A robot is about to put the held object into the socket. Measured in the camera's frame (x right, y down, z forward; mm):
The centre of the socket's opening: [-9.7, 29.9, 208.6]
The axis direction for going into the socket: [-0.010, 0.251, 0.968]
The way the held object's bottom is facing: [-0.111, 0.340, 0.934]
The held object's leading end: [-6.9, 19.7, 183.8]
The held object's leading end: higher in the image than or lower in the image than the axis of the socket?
Higher
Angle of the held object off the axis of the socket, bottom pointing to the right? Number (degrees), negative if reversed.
-6
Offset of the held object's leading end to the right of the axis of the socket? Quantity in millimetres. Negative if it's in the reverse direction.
2.5
